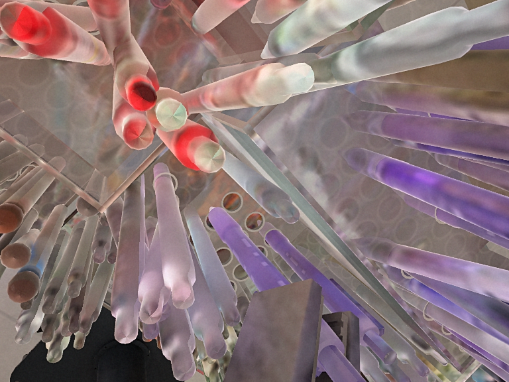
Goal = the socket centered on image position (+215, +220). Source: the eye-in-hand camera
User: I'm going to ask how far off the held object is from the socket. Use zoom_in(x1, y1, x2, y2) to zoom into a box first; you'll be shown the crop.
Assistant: zoom_in(170, 170, 270, 270)
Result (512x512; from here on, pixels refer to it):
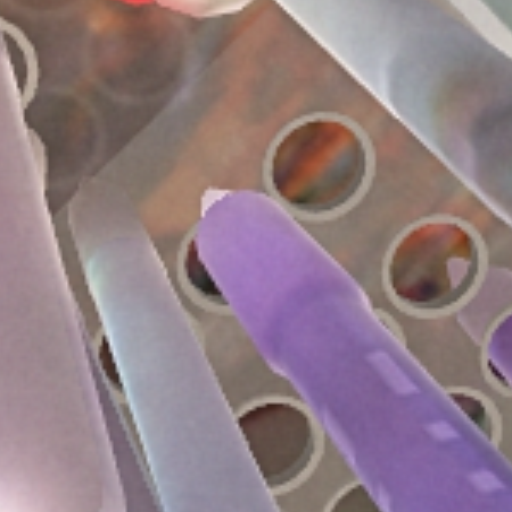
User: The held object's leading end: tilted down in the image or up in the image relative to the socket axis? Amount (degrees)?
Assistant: down, 2°
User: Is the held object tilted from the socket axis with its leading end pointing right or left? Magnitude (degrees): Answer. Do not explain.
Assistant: left, 1°
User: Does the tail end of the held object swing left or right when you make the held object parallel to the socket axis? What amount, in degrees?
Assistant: left, 1°
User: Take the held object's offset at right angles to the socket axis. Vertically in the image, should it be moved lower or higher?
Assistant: Lower
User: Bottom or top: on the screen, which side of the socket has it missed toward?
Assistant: top
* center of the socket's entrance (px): (234, 260)
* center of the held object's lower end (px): (209, 194)
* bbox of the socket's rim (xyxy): [185, 215, 281, 306]
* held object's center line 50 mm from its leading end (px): (334, 350)
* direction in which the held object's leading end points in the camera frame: [-0.34, -0.24, 0.91]
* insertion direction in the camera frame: [-0.32, -0.28, 0.90]
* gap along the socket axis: 1 mm
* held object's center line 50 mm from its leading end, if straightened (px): (326, 371)
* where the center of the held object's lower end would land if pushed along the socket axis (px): (206, 190)
